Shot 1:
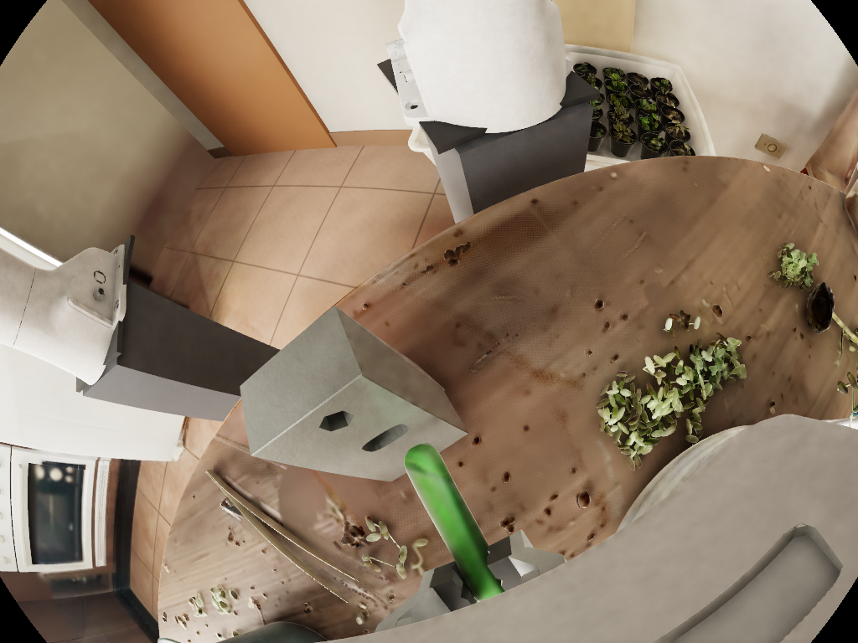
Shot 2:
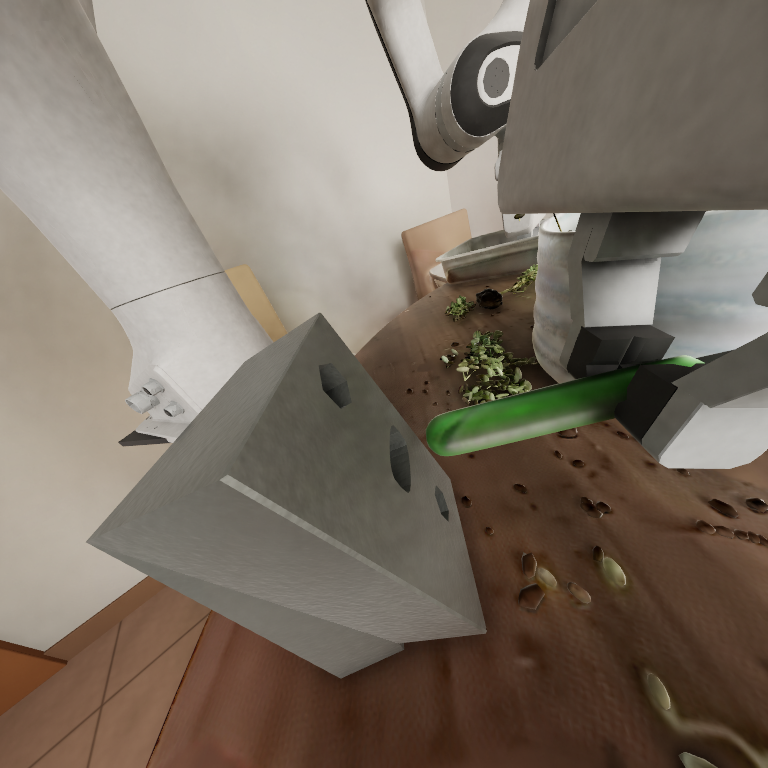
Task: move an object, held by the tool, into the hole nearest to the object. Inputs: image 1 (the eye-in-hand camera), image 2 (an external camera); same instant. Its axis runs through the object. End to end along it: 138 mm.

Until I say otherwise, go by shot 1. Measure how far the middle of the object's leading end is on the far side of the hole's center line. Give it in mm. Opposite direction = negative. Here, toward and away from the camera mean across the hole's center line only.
2.3

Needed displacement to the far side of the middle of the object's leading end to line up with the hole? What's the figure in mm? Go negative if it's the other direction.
-2.3

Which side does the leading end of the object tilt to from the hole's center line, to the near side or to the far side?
near side

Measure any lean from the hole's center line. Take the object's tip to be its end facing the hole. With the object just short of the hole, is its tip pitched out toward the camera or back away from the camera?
Out toward the camera
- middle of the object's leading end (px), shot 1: (415, 446)
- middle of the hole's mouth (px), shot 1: (386, 438)
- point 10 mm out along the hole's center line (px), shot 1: (395, 459)
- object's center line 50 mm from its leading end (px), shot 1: (471, 555)
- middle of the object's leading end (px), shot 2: (427, 438)
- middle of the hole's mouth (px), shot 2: (400, 456)
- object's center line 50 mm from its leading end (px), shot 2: (601, 398)
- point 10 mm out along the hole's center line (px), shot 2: (429, 445)
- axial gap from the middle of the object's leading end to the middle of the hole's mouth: 7.8 mm
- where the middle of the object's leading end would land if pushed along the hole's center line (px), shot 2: (406, 446)
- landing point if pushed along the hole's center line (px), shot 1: (407, 431)
